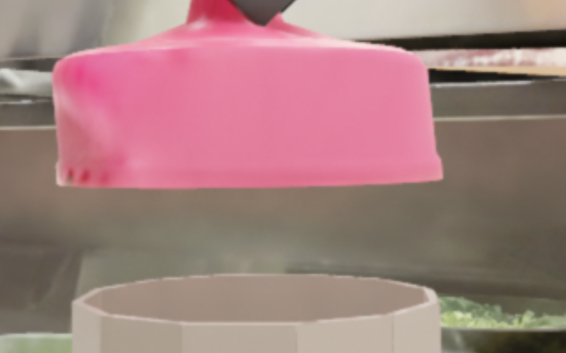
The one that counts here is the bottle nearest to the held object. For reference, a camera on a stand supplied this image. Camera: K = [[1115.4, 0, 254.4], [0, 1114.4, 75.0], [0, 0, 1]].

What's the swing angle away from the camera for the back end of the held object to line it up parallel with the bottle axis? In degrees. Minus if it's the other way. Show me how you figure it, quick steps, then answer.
If it were straight, the held object would be seen about 88° from end-on
It's seen about 88° from end-on
Its back end leans 88 - 88 = 0°
=> 0
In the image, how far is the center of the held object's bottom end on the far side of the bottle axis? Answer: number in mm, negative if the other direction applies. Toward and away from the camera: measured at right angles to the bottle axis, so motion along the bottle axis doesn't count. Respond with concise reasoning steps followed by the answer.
Leading end at [249, 180], bottle at [257, 294]
Gap along the axis ≈ 16.8 mm
Pushed straight on, it lands at [250, 286]
Its miss has a component of 8.5 px further from the camera
Scale that way ≈ 0.86 px/mm
Offset = 8.5 / 0.86 = 9.9 mm
=> +9.9
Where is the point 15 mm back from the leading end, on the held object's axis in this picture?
[248, 87]
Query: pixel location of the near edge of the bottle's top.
[258, 324]
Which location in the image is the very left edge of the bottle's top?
[76, 296]
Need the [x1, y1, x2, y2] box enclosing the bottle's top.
[75, 273, 439, 324]
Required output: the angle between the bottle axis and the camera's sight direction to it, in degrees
82 deg
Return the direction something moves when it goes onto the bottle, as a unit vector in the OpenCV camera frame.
[0.01, 1.00, -0.06]
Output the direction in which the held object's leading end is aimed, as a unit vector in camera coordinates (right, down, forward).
[0.02, 1.00, -0.06]
